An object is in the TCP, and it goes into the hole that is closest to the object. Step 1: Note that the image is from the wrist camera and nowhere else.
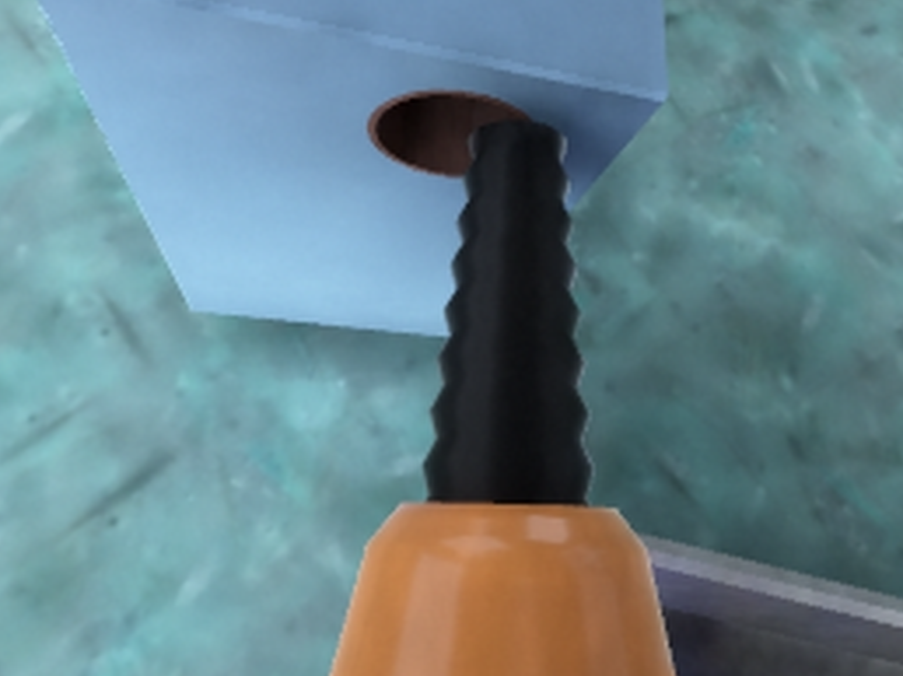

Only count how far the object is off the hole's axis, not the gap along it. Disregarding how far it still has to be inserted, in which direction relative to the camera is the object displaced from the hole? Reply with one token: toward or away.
toward

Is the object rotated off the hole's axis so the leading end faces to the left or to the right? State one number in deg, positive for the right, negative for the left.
-1
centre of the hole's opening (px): x=455, y=138
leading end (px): x=517, y=138
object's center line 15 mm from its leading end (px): x=511, y=355
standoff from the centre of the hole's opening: 1 mm
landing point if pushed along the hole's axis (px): x=518, y=124
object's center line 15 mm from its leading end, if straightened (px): x=508, y=354
